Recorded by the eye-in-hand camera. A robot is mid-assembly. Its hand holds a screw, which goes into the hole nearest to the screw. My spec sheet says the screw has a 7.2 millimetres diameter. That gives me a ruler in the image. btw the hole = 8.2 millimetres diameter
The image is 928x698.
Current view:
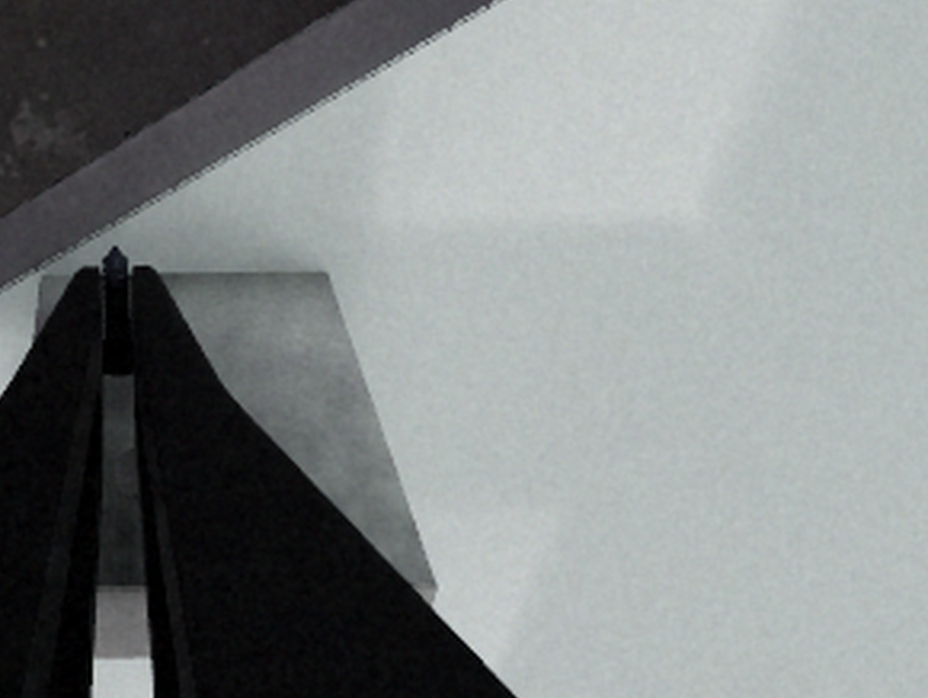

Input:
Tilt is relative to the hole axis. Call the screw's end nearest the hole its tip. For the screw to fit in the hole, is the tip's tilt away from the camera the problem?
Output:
No
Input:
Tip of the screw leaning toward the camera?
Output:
Yes
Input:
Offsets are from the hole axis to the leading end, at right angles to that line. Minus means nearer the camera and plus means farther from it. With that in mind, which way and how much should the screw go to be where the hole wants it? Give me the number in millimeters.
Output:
-3.6 mm
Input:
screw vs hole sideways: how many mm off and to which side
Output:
2.9 mm, left
